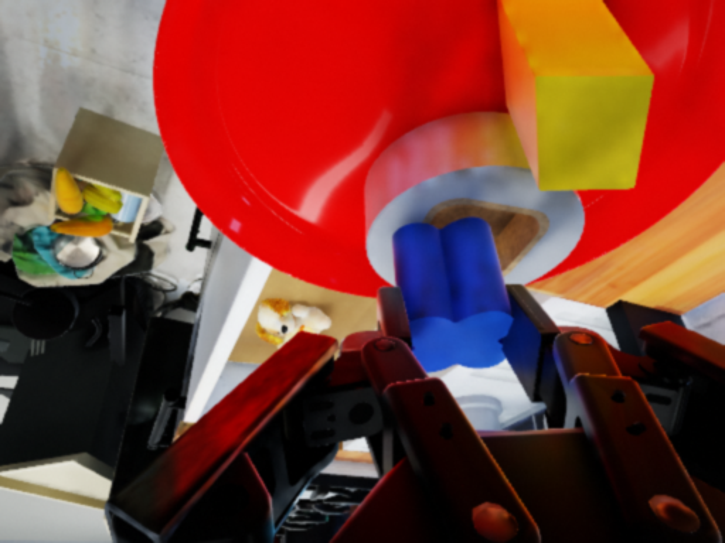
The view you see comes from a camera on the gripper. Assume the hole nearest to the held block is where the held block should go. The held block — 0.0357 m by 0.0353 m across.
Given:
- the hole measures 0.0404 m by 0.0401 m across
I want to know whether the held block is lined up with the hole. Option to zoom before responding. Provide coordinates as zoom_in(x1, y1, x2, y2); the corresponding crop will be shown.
zoom_in(320, 110, 620, 410)
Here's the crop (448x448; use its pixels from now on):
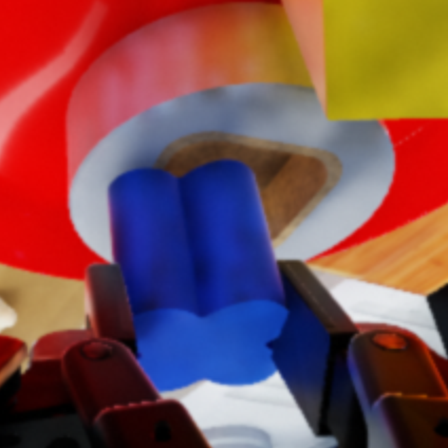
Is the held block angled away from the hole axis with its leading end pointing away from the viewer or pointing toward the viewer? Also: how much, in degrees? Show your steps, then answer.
If it were straight, the held block would be seen about 54° from end-on
It's seen about 50° from end-on
Its rear end leans 54 - 50 = 4° toward the viewer, so its leading end points away from the viewer
=> Away, 4 deg
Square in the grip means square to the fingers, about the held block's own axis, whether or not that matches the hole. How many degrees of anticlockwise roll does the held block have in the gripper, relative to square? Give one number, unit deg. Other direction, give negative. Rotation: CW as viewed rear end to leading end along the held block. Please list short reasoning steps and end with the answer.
Across its leading end, its midline runs from [109, 220] to [252, 206]
Square in the fingers, that would run from [109, 215] to [251, 211]
So it's rolled about 6° anticlockwise
=> 6
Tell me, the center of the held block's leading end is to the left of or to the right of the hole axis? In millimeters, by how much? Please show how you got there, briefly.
Leading end at [180, 213], hole at [227, 201]
Gap along the axis ≈ 1.8 mm
Pushed straight in, it lands at [179, 207]
Its miss has a component of 48.6 px to the left
Scale that way ≈ 4.09 px/mm
Offset = 48.6 / 4.09 = 11.9 mm
=> Left, 11.9 mm
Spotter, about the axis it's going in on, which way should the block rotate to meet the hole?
Clockwise
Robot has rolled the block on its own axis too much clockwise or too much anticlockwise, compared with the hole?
anticlockwise
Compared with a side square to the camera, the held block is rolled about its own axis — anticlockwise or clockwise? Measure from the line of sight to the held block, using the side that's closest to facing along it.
Clockwise
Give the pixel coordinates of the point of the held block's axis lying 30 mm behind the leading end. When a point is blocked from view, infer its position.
[197, 314]
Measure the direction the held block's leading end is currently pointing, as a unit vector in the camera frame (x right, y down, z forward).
[-0.03, -0.78, 0.63]
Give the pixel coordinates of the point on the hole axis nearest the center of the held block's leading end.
[228, 206]
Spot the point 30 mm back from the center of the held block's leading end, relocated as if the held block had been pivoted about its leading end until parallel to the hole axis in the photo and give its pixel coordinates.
[194, 320]
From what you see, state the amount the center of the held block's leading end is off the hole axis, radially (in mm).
11.9 mm
